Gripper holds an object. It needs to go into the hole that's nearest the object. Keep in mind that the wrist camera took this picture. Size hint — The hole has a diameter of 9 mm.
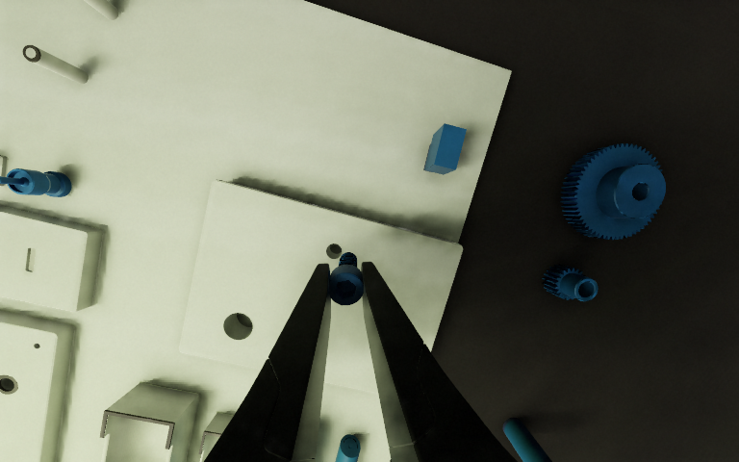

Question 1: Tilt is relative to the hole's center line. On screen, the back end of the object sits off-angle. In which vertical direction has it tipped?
Down
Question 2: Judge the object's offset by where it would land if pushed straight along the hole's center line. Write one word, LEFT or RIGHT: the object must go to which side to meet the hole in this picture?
LEFT
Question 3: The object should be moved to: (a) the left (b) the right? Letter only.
a
